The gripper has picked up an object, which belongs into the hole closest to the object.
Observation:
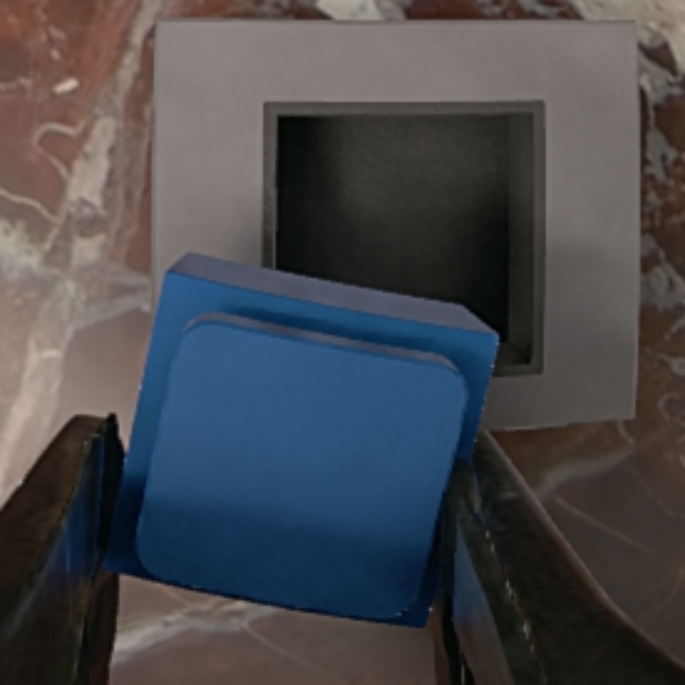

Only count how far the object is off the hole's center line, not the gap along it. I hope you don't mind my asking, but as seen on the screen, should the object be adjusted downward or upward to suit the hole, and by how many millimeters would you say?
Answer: Upward, 18.3 mm

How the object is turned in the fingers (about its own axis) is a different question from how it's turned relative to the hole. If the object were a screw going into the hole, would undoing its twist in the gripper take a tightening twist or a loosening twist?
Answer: It would take a loosening twist of 12 degrees.

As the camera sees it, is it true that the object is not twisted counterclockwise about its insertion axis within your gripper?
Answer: Yes

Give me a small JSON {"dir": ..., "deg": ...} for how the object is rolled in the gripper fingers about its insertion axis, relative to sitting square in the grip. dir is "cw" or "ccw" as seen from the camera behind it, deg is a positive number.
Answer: {"dir": "cw", "deg": 12}

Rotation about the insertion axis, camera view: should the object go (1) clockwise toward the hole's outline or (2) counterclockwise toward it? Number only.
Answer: 2

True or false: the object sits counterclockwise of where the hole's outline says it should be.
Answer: False.

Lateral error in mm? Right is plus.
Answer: -13.9 mm

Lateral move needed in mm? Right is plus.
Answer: 13.9 mm
